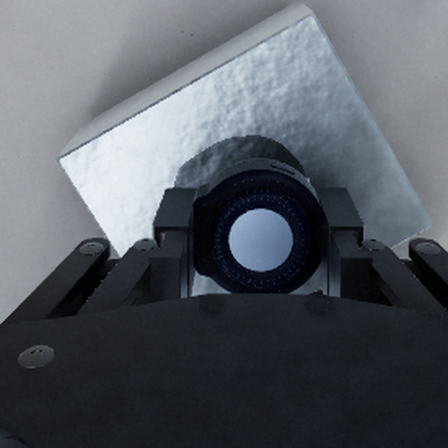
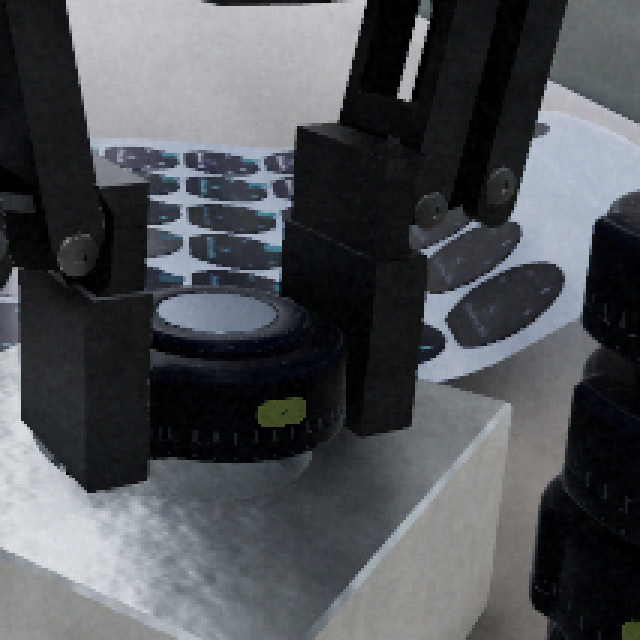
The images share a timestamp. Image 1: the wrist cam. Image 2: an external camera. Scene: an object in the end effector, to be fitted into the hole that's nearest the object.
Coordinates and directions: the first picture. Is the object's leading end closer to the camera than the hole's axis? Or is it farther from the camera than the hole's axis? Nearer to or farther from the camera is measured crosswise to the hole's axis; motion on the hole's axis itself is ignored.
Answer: Farther

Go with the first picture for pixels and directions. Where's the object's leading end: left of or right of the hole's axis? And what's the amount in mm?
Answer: 2.8 mm right

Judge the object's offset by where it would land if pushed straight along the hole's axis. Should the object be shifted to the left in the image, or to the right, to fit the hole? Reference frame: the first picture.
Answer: It should be shifted to the left.

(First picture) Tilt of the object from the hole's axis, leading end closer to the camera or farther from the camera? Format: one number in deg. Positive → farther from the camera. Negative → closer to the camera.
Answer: 3

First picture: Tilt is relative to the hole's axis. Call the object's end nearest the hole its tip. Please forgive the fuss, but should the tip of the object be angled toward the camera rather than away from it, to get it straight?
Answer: Yes

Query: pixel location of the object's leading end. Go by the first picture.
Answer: (255, 219)

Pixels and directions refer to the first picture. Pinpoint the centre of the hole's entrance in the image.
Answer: (242, 200)

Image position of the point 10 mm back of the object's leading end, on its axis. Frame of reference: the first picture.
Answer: (256, 236)

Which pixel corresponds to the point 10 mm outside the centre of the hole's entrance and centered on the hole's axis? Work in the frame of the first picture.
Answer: (243, 218)

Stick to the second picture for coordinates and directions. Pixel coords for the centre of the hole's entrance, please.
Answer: (171, 433)

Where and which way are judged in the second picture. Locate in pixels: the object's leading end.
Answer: (208, 411)

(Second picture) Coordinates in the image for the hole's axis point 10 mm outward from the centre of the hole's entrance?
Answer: (176, 355)

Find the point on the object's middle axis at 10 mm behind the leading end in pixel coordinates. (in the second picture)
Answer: (209, 330)

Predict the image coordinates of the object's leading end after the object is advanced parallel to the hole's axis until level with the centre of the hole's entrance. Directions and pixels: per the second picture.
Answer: (206, 441)

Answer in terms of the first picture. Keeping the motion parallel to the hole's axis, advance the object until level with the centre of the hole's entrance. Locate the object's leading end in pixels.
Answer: (254, 212)

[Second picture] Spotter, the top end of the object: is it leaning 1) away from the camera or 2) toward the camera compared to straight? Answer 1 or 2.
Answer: 1

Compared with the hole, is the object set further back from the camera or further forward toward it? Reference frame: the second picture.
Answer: Further forward

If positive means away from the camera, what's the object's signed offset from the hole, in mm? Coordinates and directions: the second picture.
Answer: -1.0 mm
